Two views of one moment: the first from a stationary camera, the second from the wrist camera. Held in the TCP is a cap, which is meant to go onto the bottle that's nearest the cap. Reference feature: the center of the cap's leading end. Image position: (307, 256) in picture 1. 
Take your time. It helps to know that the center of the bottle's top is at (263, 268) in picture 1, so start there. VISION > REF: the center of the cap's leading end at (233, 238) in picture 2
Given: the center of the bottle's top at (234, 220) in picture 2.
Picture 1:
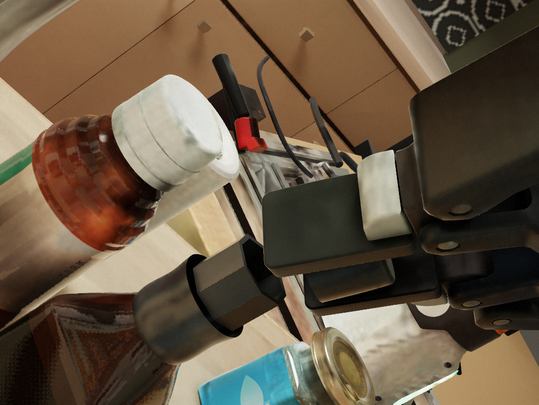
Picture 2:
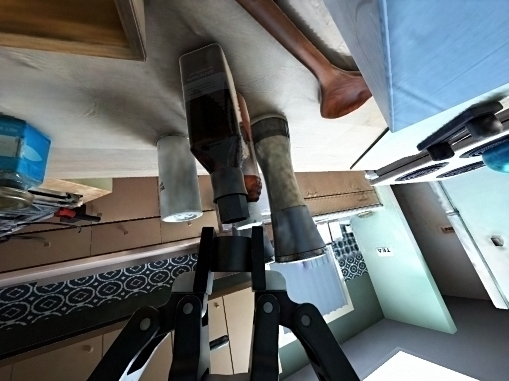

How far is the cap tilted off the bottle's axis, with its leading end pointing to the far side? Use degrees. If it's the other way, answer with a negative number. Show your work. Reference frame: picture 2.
If it were straight, the cap would be seen about 86° from end-on
It's seen about 81° from end-on
Its rear end leans 86 - 81 = 5° to the near side, so its leading end points to the far side
=> 5

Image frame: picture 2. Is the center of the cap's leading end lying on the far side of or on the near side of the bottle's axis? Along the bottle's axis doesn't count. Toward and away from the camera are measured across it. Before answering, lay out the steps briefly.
Picture 2: leading end at (233, 238), bottle at (234, 220)
Picture 1: leading end at (307, 256), bottle at (263, 268)
Let g be the gap along the axis, d the offset away from picture 2's camera, and s the offset to the right in picture 2
s ≈ -2.9 mm
In picture 2 it looks 11.8 mm out along the axis: 0.99 g + 0.16 d = 11.8
In picture 1 it looks 3.1 mm across the axis (down is positive): -0.85 d - 0.52 s = 3.1
Solving: g = 12.2 mm, d = -1.9 mm
=> Near side

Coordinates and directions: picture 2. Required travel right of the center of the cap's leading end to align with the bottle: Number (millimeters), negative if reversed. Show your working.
Leading end at (233, 238), bottle at (234, 220)
Gap along the axis ≈ 12.2 mm
Pushed straight on, it lands at (230, 221)
Its miss has a component of 4.3 px left
Scale that way ≈ 1.45 px/mm
Offset = 4.3 / 1.45 = 3.0 mm
=> 3.0

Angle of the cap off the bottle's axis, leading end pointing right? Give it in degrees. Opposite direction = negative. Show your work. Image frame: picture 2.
Leading end at (233, 238)
20 mm back along its center line: (232, 271)
If it were straight, that would be at (239, 270)
The difference has a component of 7.1 px left
At about 1.61 px/mm, that's 7.1 / 1.61 = 4.4 mm
Its rear end leans asin(4.4 / 20) = 13° that way, so its leading end points right
=> 13

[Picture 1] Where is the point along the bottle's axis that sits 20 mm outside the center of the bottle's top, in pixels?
(324, 233)

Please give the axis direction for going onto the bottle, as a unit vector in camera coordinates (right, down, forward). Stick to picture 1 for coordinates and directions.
[-0.81, 0.49, 0.32]

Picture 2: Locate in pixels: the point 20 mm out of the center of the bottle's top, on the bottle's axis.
(240, 249)

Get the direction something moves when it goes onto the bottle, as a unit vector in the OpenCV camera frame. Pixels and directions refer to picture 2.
[-0.21, -0.93, 0.29]

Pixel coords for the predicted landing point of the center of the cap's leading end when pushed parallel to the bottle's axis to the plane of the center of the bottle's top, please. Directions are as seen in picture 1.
(270, 277)

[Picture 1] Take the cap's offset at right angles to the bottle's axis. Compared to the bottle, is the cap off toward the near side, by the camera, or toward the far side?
Toward the far side, 1.6 mm.

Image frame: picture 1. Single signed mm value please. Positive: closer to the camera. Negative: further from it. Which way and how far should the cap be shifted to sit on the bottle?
1.6
